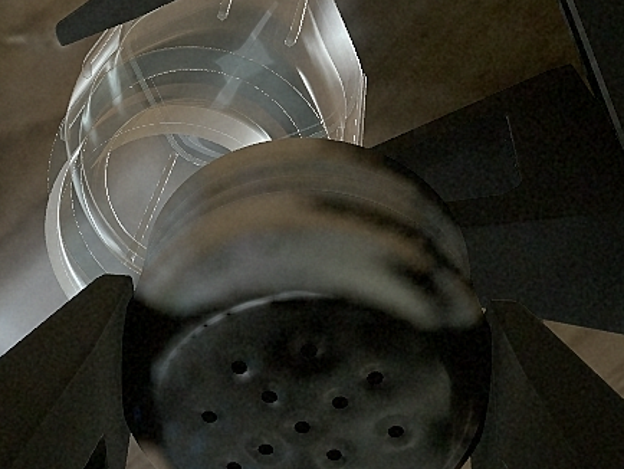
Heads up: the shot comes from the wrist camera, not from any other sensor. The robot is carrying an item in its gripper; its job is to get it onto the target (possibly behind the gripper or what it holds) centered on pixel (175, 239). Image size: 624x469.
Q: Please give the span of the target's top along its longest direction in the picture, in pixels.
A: 267
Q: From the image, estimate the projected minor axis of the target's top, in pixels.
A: 241
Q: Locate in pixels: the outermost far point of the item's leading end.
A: [274, 399]
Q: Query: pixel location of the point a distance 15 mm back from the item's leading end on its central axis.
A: [302, 376]
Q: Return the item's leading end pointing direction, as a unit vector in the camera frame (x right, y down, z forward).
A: [0.07, -0.46, 0.89]
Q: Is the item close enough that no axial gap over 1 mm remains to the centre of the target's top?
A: No
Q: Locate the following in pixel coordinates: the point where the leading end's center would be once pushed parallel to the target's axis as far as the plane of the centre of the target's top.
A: [307, 243]
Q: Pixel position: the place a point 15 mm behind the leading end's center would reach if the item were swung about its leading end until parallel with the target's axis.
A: [301, 349]
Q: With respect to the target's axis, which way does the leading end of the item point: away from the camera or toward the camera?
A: Toward
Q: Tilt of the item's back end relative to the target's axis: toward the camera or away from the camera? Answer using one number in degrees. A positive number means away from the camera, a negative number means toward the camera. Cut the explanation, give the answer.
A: 11
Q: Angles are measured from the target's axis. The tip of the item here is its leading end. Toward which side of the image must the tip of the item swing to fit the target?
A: Right
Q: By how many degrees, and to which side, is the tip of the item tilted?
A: 3° to the left
